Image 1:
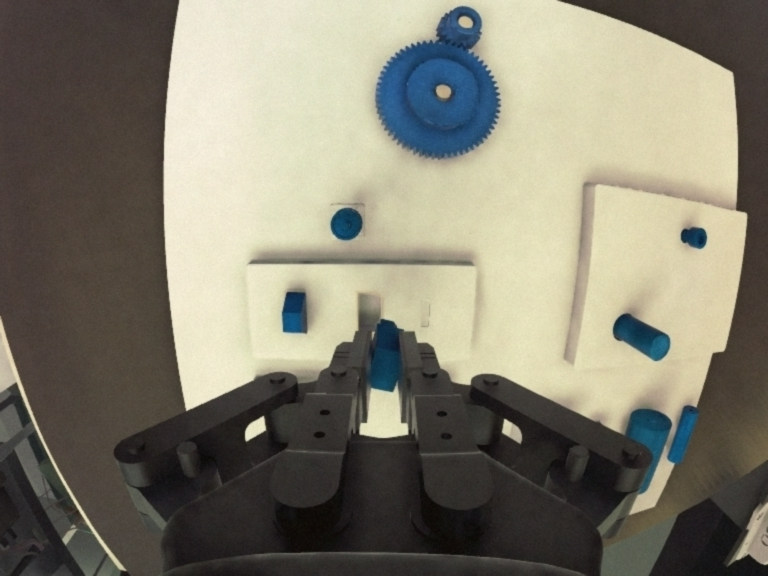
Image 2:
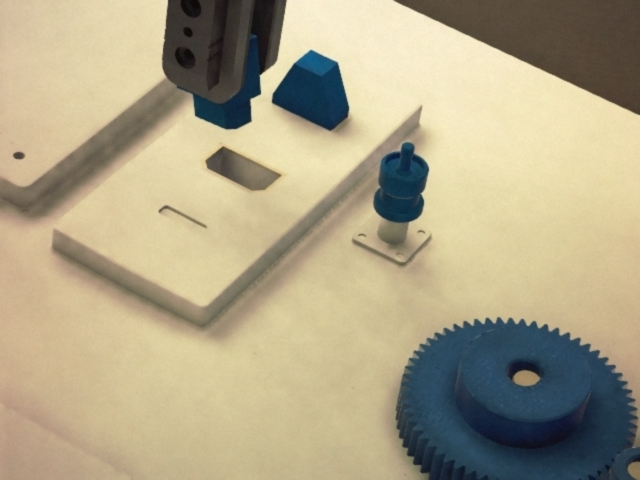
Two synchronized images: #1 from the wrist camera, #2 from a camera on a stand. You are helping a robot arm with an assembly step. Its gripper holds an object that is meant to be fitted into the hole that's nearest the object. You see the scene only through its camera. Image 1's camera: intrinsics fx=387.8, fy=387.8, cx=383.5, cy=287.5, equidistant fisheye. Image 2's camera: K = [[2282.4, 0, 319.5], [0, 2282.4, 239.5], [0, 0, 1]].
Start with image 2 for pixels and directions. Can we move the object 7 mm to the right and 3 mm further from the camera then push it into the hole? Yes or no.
No. Swing the object's back end 10° to the right and 10° nearer to the camera, pivoting on its leading end. Twist it 13° anticlockwise, as seen from its back end. Then make that move, and slide it straight in.

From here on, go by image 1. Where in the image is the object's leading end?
(384, 335)

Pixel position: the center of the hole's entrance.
(369, 312)

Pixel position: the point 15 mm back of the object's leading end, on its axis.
(384, 355)

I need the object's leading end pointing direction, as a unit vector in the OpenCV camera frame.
[0.01, -0.45, 0.89]

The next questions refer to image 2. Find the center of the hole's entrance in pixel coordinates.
(241, 169)

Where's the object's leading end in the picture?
(220, 117)

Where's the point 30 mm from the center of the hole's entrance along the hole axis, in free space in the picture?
(252, 85)

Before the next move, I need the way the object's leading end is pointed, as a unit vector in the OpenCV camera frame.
[0.05, 0.86, 0.51]

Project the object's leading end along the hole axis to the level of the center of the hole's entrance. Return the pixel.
(214, 173)

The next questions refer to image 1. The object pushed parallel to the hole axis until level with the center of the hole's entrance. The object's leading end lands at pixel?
(382, 321)
